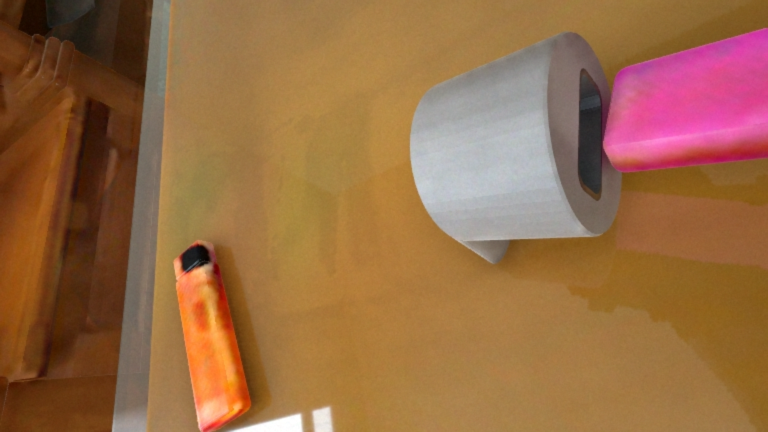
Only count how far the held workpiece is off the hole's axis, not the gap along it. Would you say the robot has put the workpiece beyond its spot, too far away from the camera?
Yes
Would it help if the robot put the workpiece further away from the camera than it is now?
No
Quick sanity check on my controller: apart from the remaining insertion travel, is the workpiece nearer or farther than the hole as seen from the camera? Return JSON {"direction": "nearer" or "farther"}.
{"direction": "farther"}
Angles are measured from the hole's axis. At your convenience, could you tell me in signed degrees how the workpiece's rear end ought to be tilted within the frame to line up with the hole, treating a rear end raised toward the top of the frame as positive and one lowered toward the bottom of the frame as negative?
+2°
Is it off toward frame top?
Yes
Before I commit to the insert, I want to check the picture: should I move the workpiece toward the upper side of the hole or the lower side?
Move it toward the lower side in the picture.
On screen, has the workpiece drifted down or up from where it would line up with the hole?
Up
